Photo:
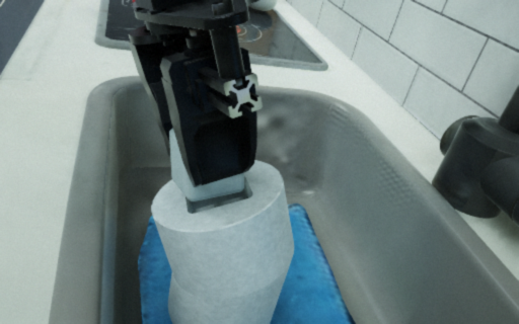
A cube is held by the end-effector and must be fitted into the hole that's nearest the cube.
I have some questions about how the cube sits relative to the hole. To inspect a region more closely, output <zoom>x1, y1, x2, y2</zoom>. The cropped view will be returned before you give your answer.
<zoom>130, 90, 300, 260</zoom>
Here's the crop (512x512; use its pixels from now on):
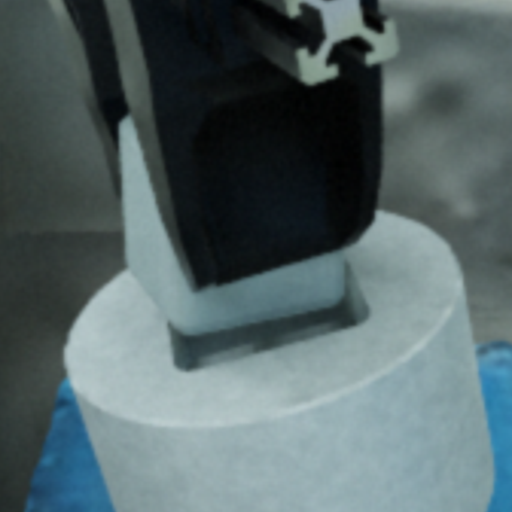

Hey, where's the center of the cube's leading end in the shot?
(233, 289)

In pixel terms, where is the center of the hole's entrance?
(262, 300)

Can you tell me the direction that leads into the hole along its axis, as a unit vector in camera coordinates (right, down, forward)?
[0.17, 0.88, 0.45]

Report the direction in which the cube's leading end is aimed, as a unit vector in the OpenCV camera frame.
[-0.03, 0.92, 0.38]

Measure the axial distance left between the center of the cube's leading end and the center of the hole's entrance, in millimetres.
3

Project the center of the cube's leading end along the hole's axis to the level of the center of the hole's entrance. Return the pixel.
(237, 305)

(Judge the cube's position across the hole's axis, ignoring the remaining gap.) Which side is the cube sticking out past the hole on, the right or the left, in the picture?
left

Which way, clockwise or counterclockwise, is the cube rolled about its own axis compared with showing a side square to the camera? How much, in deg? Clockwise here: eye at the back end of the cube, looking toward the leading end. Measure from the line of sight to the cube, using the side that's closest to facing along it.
21° counterclockwise

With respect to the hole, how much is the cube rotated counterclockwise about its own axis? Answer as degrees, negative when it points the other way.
15

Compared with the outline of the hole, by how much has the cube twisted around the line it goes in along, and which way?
Anticlockwise, 15°.

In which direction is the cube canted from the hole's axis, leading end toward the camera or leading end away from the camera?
Toward

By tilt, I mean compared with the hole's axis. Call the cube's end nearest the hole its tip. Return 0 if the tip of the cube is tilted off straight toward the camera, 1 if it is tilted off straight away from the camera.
0

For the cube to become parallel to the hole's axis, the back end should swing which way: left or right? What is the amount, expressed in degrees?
12° left

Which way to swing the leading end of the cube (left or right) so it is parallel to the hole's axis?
Right
